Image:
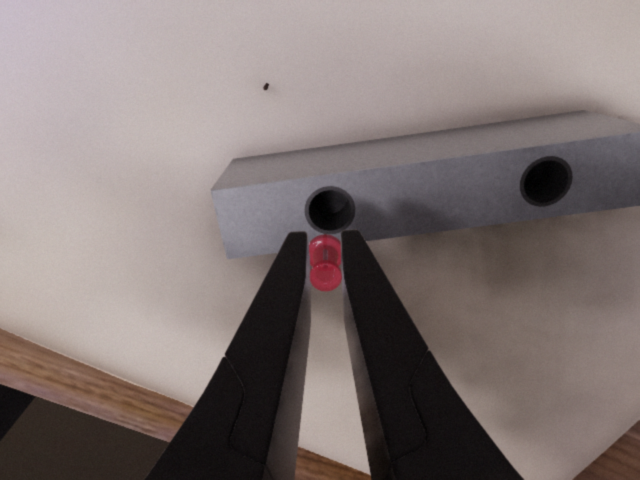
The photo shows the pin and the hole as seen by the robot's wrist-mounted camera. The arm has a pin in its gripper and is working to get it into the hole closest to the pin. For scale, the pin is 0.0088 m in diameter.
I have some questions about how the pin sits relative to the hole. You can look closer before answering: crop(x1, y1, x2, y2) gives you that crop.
crop(250, 190, 400, 340)
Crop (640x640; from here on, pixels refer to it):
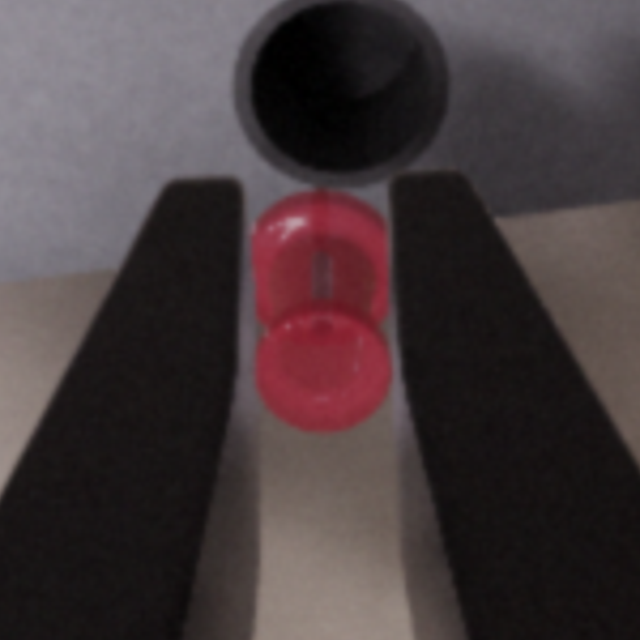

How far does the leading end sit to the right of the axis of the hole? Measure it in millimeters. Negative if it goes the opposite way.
-2

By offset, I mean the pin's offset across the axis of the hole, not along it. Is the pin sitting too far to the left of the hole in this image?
Yes

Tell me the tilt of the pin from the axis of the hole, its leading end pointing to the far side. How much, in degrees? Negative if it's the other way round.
-0.8

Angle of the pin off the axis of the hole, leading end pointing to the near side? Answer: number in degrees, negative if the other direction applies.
0.8

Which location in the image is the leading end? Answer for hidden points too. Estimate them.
(319, 181)

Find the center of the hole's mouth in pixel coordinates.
(341, 88)

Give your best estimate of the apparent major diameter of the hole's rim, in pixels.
183 px

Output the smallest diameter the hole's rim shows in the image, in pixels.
171 px

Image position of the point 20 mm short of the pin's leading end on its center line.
(322, 333)

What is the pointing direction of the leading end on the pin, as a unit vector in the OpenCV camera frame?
[0.00, -0.40, 0.92]

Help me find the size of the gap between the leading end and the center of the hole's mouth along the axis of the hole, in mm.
15 mm

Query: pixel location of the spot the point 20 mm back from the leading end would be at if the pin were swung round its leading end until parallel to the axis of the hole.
(325, 327)

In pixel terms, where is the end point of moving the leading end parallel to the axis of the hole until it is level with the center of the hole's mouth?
(315, 99)
